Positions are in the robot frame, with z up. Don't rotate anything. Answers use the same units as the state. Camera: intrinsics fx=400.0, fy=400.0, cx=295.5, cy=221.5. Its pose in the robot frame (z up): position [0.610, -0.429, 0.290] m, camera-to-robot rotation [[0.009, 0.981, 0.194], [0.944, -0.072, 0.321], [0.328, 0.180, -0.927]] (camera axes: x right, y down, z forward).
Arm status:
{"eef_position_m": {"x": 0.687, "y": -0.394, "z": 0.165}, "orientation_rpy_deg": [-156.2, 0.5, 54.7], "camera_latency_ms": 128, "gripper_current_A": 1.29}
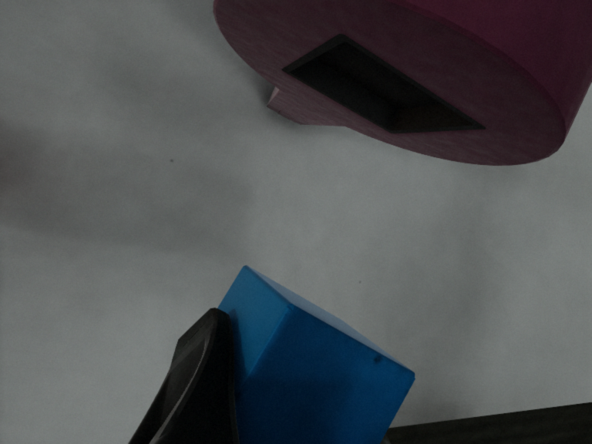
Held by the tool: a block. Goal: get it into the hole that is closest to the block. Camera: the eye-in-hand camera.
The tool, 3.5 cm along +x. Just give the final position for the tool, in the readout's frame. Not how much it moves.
{"x": 0.722, "y": -0.394, "z": 0.165}
